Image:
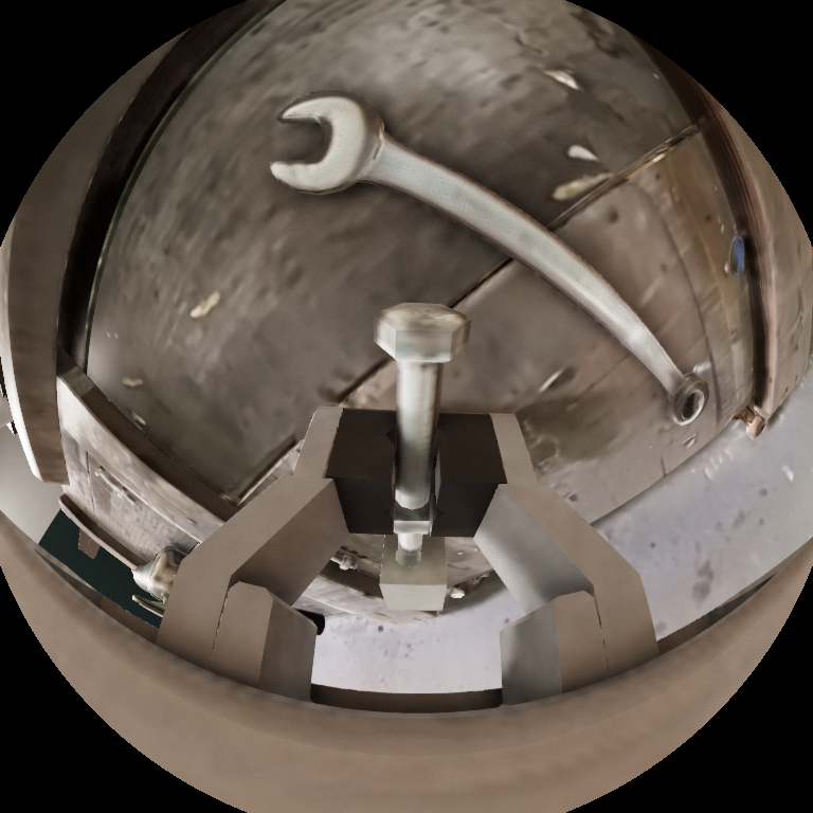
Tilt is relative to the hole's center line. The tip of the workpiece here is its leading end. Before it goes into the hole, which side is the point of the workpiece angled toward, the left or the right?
It's angled toward the left.
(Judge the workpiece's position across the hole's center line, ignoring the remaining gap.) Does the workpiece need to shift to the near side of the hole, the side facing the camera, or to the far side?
near
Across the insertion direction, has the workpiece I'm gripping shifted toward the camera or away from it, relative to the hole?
It has shifted away from the camera.
